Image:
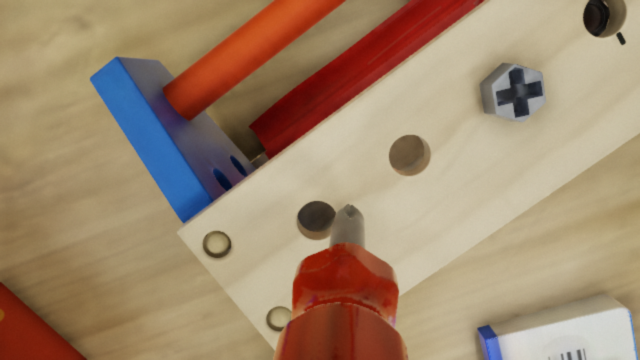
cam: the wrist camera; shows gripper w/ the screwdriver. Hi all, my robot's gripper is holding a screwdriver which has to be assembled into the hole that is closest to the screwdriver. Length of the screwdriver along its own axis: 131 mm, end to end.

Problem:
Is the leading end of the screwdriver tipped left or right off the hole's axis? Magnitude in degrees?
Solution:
7 degrees right

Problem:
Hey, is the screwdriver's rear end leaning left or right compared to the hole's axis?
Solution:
left

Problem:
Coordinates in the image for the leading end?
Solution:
(349, 209)

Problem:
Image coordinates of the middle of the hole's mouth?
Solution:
(317, 220)

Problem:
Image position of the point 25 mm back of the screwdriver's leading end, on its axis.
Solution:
(347, 240)

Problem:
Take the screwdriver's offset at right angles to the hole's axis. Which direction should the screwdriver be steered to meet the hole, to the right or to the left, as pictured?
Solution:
It should be steered to the left.

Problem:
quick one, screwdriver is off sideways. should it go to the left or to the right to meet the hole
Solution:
to the left

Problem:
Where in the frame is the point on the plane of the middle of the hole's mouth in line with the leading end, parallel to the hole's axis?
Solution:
(347, 202)

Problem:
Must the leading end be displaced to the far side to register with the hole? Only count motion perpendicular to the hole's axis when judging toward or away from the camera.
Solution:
yes

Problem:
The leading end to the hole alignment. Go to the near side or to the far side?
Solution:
far side

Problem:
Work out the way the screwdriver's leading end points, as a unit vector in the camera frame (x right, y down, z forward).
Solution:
[0.08, -0.30, 0.95]

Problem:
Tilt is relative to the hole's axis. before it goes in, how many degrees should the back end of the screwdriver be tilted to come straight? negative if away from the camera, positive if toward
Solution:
+4°

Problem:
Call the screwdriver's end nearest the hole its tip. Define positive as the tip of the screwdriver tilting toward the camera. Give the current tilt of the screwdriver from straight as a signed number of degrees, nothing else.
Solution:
4
